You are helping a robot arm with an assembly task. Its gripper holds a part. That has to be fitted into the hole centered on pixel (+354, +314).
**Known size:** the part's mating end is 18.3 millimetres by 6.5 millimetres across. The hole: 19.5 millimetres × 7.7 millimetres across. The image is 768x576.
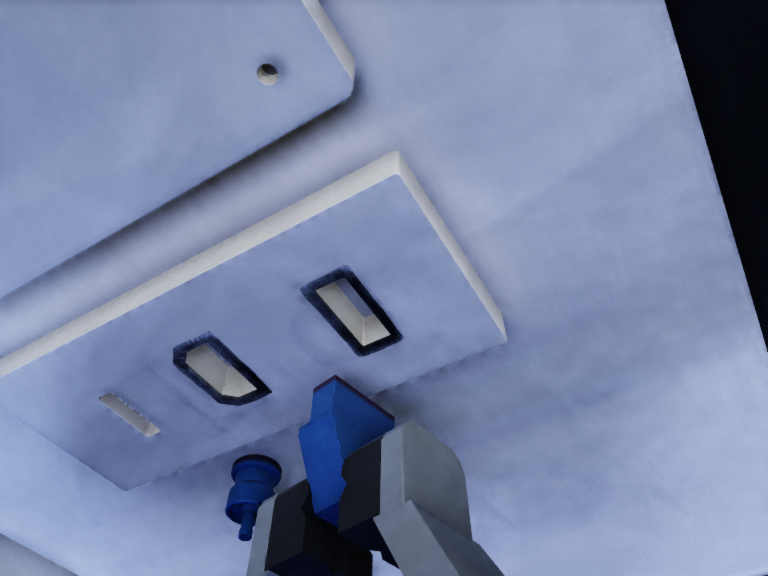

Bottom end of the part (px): (354, 403)
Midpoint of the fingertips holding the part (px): (359, 470)
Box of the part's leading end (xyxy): [313, 374, 394, 430]
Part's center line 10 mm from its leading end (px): (353, 441)
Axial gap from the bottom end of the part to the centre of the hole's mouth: 12.1 mm
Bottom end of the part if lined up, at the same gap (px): (351, 355)
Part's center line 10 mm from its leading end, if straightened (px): (352, 442)
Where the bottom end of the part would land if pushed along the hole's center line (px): (356, 361)

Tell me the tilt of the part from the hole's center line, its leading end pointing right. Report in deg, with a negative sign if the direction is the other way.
-0.6

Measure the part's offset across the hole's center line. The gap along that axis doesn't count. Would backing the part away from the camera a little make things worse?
Yes

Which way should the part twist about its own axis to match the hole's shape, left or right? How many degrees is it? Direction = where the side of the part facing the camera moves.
Right, 11.5°
